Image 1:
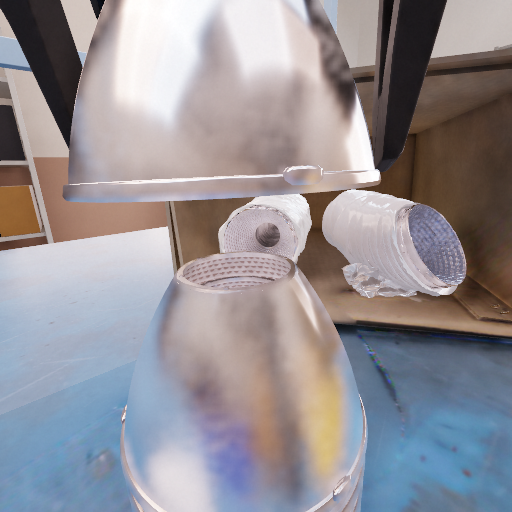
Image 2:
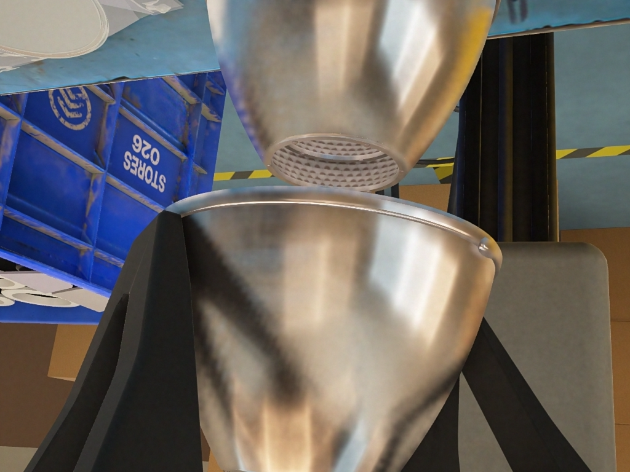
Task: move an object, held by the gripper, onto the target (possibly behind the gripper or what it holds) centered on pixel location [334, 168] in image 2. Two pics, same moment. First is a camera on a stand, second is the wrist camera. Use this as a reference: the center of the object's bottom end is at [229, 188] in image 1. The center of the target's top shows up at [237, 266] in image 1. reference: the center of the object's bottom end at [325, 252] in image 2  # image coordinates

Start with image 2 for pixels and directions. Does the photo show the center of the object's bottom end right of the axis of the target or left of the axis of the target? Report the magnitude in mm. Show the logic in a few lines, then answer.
Leading end at [325, 252], target at [334, 168]
Gap along the axis ≈ 20.4 mm
Pushed straight on, it lands at [333, 163]
Its miss has a component of 1.3 px left
Scale that way ≈ 4.53 px/mm
Offset = 1.3 / 4.53 = 0.3 mm
Final answer: left, 0.3 mm
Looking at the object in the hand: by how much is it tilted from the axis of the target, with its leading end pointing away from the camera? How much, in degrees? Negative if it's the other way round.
+1
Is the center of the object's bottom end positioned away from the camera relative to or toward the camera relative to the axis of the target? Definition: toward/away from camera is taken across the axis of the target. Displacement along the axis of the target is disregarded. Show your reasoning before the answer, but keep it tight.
Image 2: leading end at [325, 252], target at [334, 168]
Image 1: leading end at [229, 188], target at [237, 266]
Let g be the gap along the axis, d the offset away from image 2's camera, and s the offset to the right in image 2
s ≈ -0.3 mm
In image 2 it looks 17.6 mm out along the axis: 0.92 g + 0.4 d = 17.6
In image 1 it looks 20.2 mm out along the axis: 0.95 g - 0.31 d + 0.08 s = 20.2
Solving: g = 20.4 mm, d = -2.8 mm
Final answer: toward
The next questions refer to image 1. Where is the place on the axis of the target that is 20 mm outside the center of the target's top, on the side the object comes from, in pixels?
[232, 190]
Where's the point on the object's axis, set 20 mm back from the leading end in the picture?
[222, 101]
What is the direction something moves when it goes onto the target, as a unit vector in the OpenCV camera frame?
[0.04, 0.96, 0.28]
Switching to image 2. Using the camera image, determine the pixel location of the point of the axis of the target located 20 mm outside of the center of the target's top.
[327, 254]
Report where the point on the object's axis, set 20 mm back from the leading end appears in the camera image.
[317, 347]
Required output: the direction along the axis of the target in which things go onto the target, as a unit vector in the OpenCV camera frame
[0.09, -0.95, 0.30]
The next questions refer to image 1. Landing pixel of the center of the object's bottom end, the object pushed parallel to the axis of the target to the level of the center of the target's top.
[233, 263]
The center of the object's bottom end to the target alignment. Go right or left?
right
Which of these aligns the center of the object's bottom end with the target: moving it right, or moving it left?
right
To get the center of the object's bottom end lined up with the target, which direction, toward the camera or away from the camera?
toward
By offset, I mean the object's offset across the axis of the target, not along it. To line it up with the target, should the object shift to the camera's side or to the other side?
the camera's side
